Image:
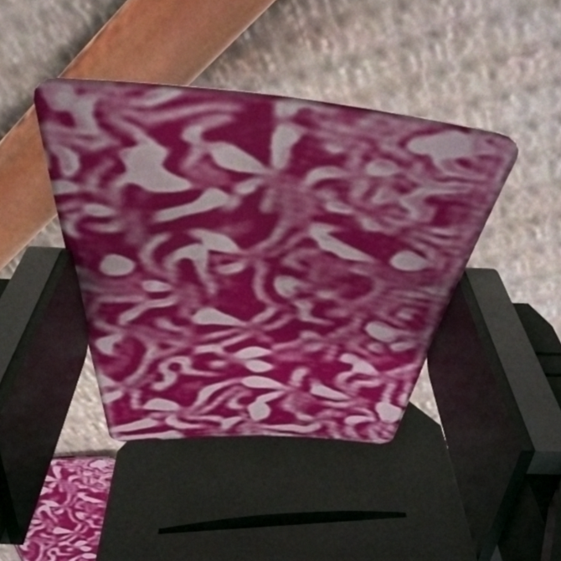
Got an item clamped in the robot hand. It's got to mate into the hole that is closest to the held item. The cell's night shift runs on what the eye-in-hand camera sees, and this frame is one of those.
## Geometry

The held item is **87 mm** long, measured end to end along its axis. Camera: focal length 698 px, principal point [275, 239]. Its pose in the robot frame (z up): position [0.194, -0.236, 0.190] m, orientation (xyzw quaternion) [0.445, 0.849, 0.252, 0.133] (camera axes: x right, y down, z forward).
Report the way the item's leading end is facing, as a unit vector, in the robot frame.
[0.82, 0.51, -0.25]

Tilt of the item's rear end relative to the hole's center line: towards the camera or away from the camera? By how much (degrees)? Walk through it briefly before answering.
Leading end at [254, 439]
50 mm back along its center line: [262, 290]
If it were straight, that would be at [225, 240]
The difference has a component of 45.2 px towards the camera
At about 3.49 px/mm, that's 45.2 / 3.49 = 13.0 mm
Its rear end leans asin(13.0 / 50) = 15° that way, so its leading end points away from the camera
Answer: Towards, 15°

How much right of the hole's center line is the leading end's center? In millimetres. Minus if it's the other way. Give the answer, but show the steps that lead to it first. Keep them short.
Leading end at [254, 439], hole at [281, 519]
Gap along the axis ≈ 31.6 mm
Pushed straight in, it lands at [267, 531]
Its miss has a component of 15.4 px left
Scale that way ≈ 4.26 px/mm
Offset = 15.4 / 4.26 = 3.6 mm
Answer: -3.6

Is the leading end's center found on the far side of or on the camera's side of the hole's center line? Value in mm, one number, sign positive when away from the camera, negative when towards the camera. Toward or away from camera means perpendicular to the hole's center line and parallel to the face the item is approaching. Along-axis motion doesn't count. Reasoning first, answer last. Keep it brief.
Leading end at [254, 439], hole at [281, 519]
Gap along the axis ≈ 31.6 mm
Pushed straight in, it lands at [267, 531]
Its miss has a component of 9.8 px towards the camera
Scale that way ≈ 3.76 px/mm
Offset = 9.8 / 3.76 = 2.6 mm
Answer: -2.6

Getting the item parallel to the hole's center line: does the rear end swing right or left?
Left

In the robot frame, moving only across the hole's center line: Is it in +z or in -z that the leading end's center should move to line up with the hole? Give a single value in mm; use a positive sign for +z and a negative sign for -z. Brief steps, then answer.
Move right ≈ 3.6 mm, along [-0.63, 0.77, -0.12]
Move away from the camera ≈ 2.6 mm, along [0.08, -0.09, -0.99]
z: 3.6 × -0.12 + 2.6 × -0.99 = -3.0 mm
Answer: -3.0

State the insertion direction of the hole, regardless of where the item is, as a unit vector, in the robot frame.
[0.77, 0.63, 0.00]

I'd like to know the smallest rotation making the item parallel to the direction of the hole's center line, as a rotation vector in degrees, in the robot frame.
[9, -11, 7]
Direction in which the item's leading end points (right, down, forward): [-0.05, 0.68, 0.73]
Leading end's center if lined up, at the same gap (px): [270, 427]
